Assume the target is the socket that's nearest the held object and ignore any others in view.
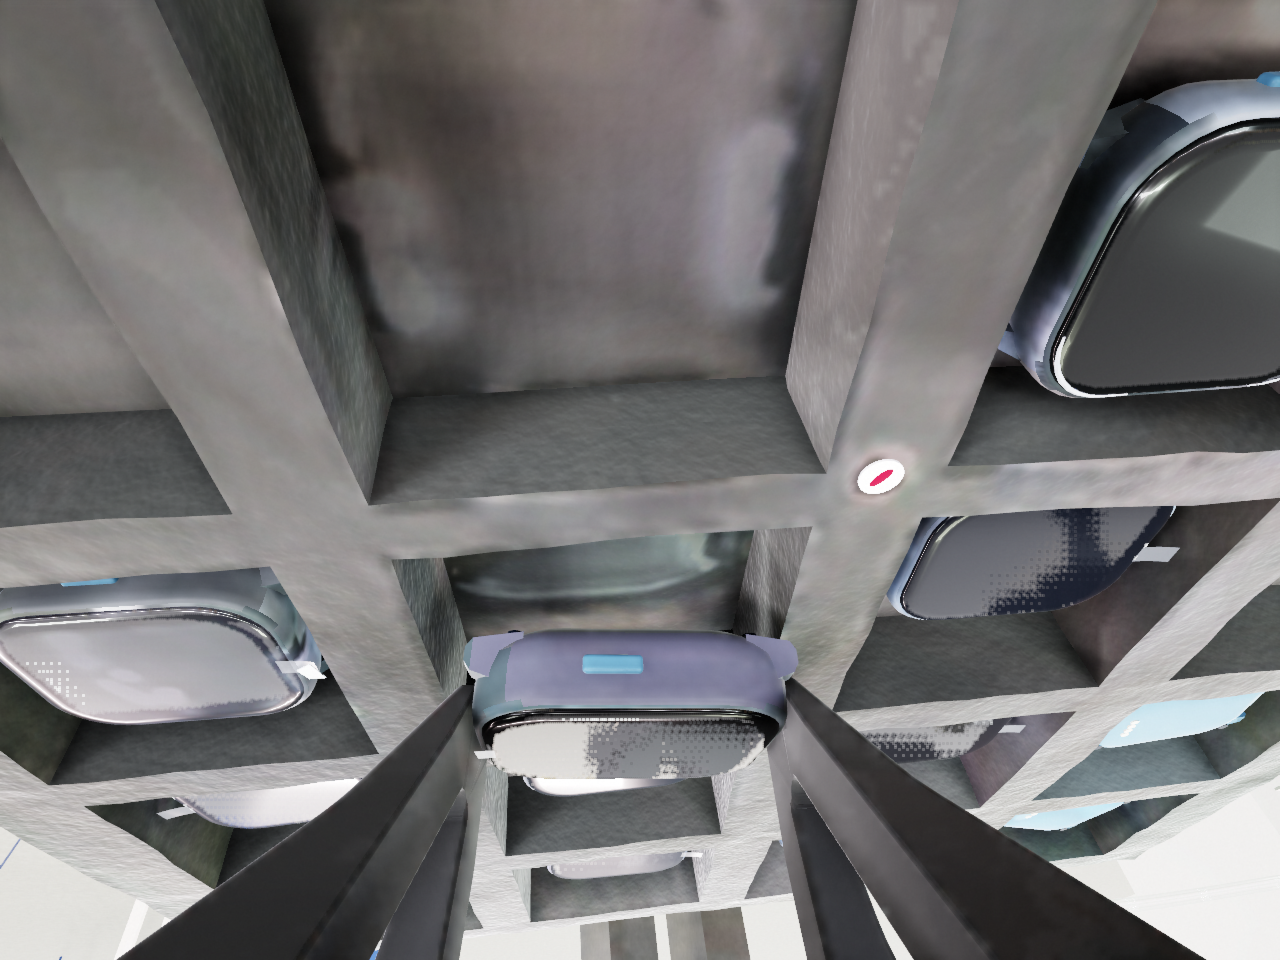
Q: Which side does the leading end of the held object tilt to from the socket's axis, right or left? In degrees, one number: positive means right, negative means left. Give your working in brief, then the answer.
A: Leading end at x=626, y=661
10 mm back along its center line: x=628, y=724
If it were straight, that would be at x=632, y=720
The difference has a component of 5.2 px left
At about 6.54 px/mm, that's 5.2 / 6.54 = 0.8 mm
Its back end leans asin(0.8 / 10) = 5° that way, so its leading end points right
Answer: +5
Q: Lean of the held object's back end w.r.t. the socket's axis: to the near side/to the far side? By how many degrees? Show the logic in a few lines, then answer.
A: Leading end at x=626, y=661
10 mm back along its center line: x=628, y=724
If it were straight, that would be at x=632, y=720
The difference has a component of 4.4 px to the far side
At about 2.96 px/mm, that's 4.4 / 2.96 = 1.5 mm
Its back end leans asin(1.5 / 10) = 9° that way, so its leading end points to the near side
Answer: far side, 9 deg
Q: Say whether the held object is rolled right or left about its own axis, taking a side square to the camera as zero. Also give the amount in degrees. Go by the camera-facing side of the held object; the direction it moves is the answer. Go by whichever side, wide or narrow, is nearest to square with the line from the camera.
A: right, 5 deg
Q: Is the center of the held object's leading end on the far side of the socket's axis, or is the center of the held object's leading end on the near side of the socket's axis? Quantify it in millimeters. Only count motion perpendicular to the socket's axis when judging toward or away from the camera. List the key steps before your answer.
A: Leading end at x=626, y=661, socket at x=609, y=653
Gap along the axis ≈ 2.7 mm
Pushed straight in, it lands at x=625, y=647
Its miss has a component of 4.3 px to the near side
Scale that way ≈ 3.19 px/mm
Offset = 4.3 / 3.19 = 1.3 mm
Answer: near side, 1.3 mm
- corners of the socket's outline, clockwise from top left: x=386, y=551, x=815, y=524, x=754, y=719, x=459, y=746
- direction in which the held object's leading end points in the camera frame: [-0.03, -0.81, 0.59]
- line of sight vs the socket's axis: 59 deg
